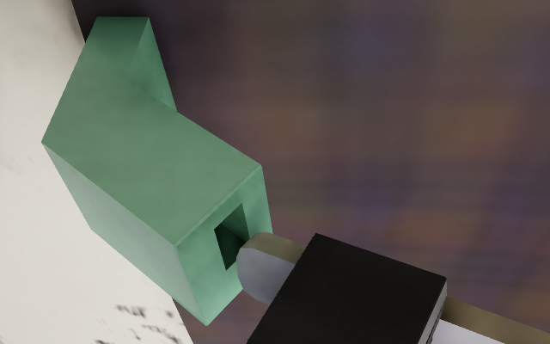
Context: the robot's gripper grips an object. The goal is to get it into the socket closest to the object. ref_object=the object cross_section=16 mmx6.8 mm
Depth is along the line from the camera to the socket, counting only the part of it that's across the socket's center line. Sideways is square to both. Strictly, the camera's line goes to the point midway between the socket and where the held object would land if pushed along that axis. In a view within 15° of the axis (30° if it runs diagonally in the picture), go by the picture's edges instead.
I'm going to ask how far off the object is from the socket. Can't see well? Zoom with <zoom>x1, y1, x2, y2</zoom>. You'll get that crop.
<zoom>140, 130, 320, 310</zoom>
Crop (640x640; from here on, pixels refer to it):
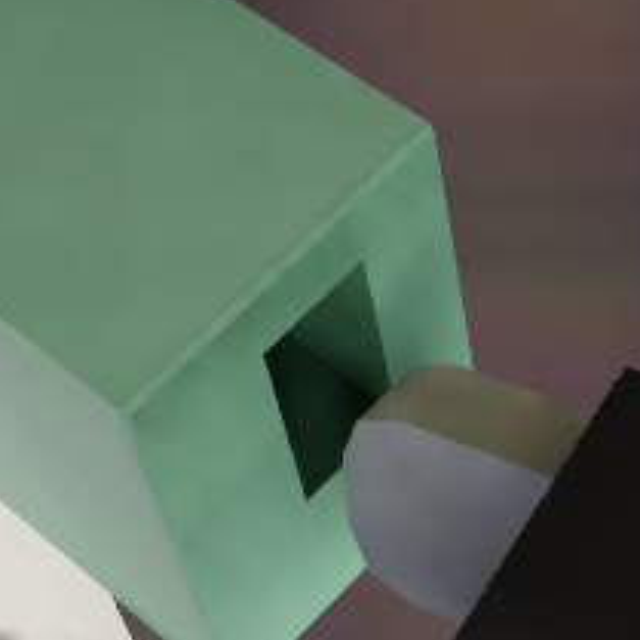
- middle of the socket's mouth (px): (334, 384)
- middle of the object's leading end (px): (373, 462)
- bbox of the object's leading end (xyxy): [339, 359, 406, 563]
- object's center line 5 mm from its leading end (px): (435, 486)
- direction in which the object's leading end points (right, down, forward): [-0.85, -0.26, 0.46]
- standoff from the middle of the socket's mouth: 2.8 mm
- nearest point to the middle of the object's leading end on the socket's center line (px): (364, 407)
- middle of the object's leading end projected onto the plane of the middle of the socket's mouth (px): (344, 440)
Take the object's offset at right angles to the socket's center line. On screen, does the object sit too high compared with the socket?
No
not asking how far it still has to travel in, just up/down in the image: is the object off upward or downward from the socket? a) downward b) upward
a
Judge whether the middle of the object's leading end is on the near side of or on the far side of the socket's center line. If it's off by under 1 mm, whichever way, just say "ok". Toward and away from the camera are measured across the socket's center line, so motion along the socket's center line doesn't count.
far side
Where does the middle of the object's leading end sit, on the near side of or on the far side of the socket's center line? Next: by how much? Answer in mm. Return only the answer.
6.1 mm to the far side
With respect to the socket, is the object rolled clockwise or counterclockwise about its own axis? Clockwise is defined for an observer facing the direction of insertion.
clockwise
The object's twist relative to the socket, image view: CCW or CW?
CW
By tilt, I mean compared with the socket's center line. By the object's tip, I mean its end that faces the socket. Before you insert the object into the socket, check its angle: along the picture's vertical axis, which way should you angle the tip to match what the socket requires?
Up
